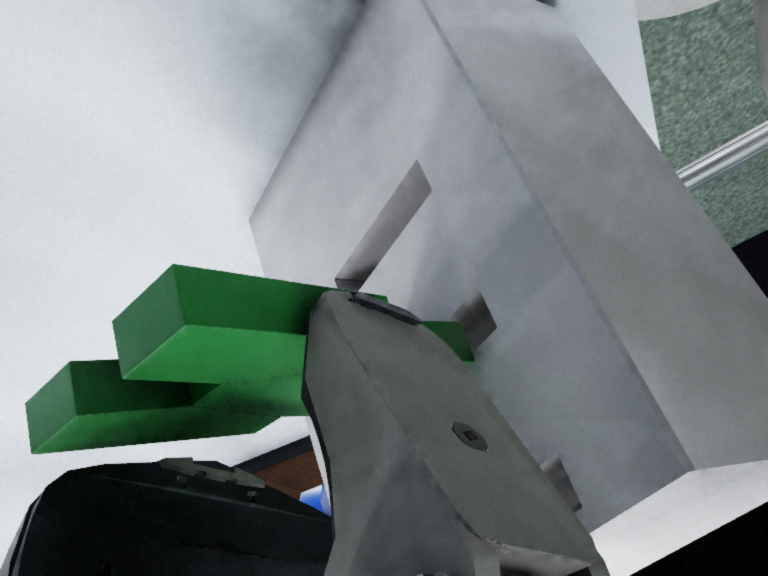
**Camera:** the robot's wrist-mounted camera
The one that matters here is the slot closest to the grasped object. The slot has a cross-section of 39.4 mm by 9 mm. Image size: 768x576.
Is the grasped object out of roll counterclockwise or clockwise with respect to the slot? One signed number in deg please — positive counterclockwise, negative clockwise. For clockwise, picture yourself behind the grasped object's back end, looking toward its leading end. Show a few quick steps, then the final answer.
Across its leading end, its midline runs from [411, 350] to [424, 389]
Matched to the slot, that would run from [409, 352] to [427, 388]
So it's rolled about 9° clockwise
Final answer: -9
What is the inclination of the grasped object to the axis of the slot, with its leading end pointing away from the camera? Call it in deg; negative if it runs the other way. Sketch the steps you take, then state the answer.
If it were straight, the grasped object would be seen about 53° from end-on
It's seen about 40° from end-on
Its back end leans 53 - 40 = 13° toward the camera, so its leading end points away from the camera
Final answer: 13
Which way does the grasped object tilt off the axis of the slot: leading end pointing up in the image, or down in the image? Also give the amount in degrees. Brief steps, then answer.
Leading end at [418, 369]
50 mm back along its center line: [189, 369]
If it were straight, that would be at [154, 373]
The difference has a component of 3.3 px up in the image
At about 6.88 px/mm, that's 3.3 / 6.88 = 0.5 mm
Its back end leans asin(0.5 / 50) = 1° that way, so its leading end points down in the image
Final answer: down, 1°
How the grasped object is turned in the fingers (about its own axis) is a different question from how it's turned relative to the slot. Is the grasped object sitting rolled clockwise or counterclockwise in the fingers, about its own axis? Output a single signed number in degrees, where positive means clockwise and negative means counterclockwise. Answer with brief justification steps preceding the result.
Across its leading end, its midline runs from [411, 350] to [424, 389]
Square in the fingers, that would run from [409, 352] to [426, 388]
So it's rolled about 9° clockwise
Final answer: 9
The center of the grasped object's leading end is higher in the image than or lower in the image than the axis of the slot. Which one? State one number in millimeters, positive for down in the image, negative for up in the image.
0.5
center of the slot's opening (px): [430, 367]
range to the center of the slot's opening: 14.5 cm
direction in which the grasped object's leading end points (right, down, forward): [0.68, 0.08, 0.73]
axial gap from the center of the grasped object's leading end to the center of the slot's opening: 3.3 mm
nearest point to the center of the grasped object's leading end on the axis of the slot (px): [416, 367]
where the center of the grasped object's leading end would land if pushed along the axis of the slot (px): [432, 369]
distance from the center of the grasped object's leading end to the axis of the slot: 0.6 mm
